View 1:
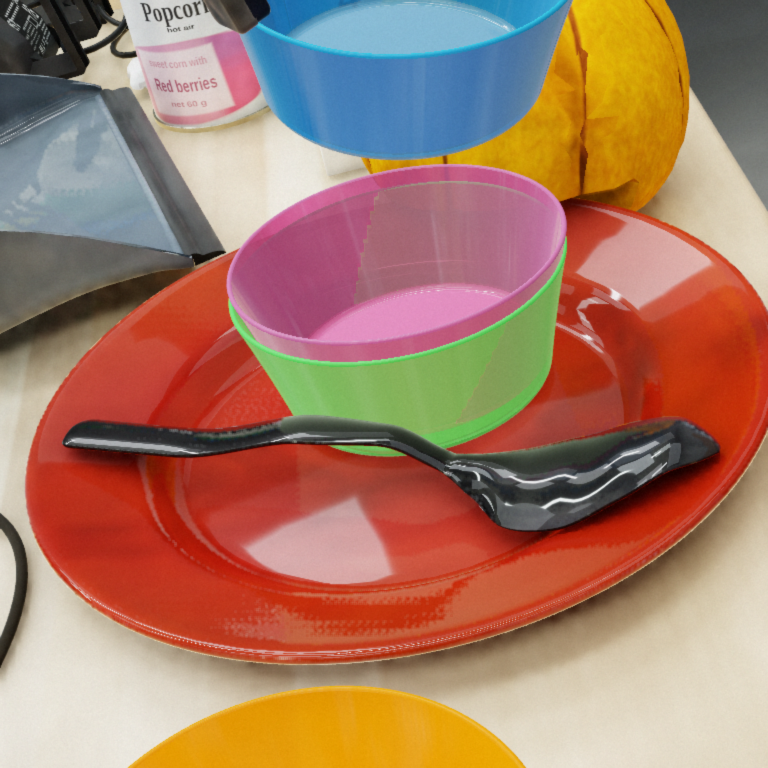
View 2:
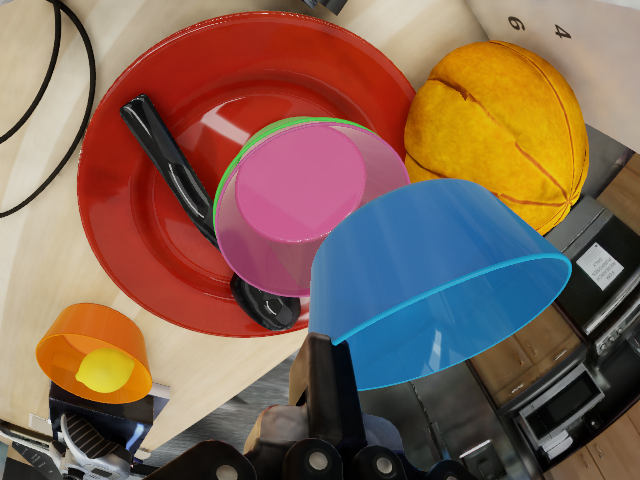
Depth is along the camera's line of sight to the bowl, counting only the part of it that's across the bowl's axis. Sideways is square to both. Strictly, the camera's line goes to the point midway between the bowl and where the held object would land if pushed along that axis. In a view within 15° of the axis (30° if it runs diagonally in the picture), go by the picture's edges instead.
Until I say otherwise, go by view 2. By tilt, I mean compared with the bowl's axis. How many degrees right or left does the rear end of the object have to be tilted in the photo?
8.7° right.
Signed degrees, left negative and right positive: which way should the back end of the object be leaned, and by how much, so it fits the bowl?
+8.7°
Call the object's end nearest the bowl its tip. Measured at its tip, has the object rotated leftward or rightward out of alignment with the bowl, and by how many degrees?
Rightward, 8.7°
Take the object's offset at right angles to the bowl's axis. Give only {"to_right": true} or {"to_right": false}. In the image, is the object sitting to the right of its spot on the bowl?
{"to_right": true}
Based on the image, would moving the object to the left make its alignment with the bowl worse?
No
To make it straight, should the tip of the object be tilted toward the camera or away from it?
The tip should be tilted 11.5° away from the camera.
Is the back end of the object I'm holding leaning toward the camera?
No.
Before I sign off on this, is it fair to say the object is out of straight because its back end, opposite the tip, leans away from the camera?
Yes
